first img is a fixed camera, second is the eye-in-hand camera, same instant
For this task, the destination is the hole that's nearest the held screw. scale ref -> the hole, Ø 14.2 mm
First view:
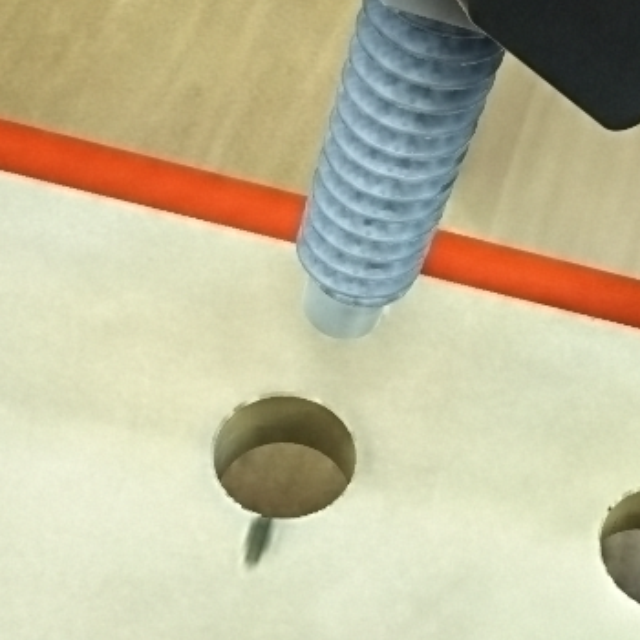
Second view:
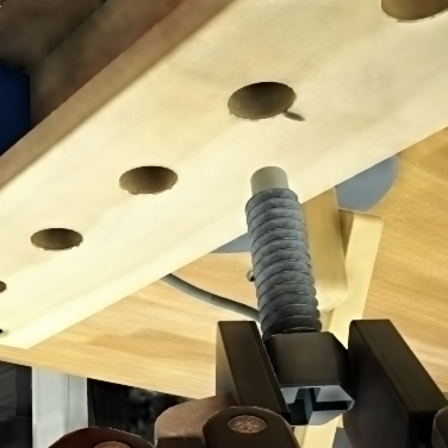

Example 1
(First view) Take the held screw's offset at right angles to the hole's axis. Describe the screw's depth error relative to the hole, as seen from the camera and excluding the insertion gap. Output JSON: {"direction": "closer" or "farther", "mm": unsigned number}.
{"direction": "farther", "mm": 4}

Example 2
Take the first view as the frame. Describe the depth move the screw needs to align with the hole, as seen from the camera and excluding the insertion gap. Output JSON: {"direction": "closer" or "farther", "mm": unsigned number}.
{"direction": "closer", "mm": 4}

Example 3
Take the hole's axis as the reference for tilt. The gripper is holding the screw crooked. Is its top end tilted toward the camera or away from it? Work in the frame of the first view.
away

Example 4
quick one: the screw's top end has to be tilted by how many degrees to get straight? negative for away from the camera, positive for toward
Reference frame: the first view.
+4.0°

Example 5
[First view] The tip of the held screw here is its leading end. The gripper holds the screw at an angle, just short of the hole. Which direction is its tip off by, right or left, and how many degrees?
Left, 8.9 degrees

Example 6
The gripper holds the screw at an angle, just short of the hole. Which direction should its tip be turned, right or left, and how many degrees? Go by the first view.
Right, 8.9 degrees

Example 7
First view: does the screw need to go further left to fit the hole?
yes

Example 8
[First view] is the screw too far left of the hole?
no

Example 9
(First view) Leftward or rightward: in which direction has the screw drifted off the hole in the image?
Rightward
